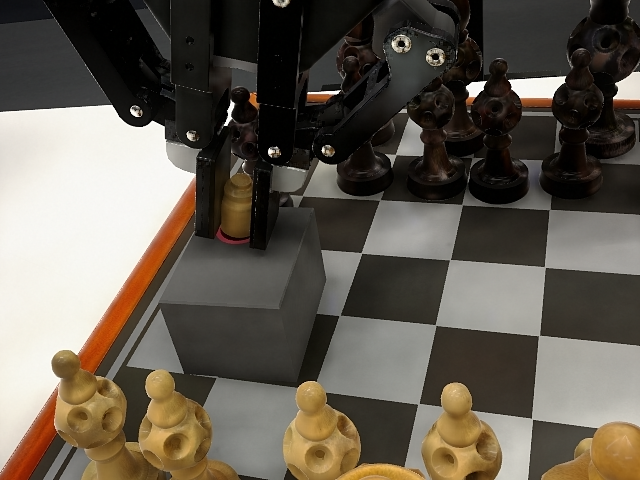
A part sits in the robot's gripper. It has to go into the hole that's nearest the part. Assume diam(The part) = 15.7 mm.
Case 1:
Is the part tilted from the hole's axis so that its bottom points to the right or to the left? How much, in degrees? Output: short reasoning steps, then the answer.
Bottom at (238, 226)
20 mm back along its center line: (240, 186)
If it were straight, that would be at (228, 184)
The difference has a component of 12.0 px to the right
At about 2.7 px/mm, that's 12.0 / 2.7 = 4.4 mm
Its rear end leans asin(4.4 / 20) = 13° that way, so its bottom points to the left
Final answer: left, 13°

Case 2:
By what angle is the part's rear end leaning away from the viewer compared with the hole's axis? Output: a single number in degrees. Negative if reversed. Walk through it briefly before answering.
Bottom at (238, 226)
20 mm back along its center line: (240, 186)
If it were straight, that would be at (228, 184)
The difference has a component of 3.3 px toward the viewer
At about 1.49 px/mm, that's 3.3 / 1.49 = 2.2 mm
Its rear end leans asin(2.2 / 20) = 6° that way, so its bottom points away from the viewer
Final answer: -6

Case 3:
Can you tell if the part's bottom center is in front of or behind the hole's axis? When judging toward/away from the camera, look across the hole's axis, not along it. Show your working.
Bottom at (238, 226), hole at (241, 226)
Gap along the axis ≈ 2.0 mm
Pushed straight in, it lands at (239, 230)
Its miss has a component of 3.1 px toward the viewer
Scale that way ≈ 1.53 px/mm
Offset = 3.1 / 1.53 = 2.0 mm
Final answer: in front
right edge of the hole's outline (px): (262, 221)
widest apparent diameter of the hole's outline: 44 px
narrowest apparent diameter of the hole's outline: 26 px
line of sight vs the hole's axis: 53°
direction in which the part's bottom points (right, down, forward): [-0.11, 0.73, 0.67]
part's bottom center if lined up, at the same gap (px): (240, 222)
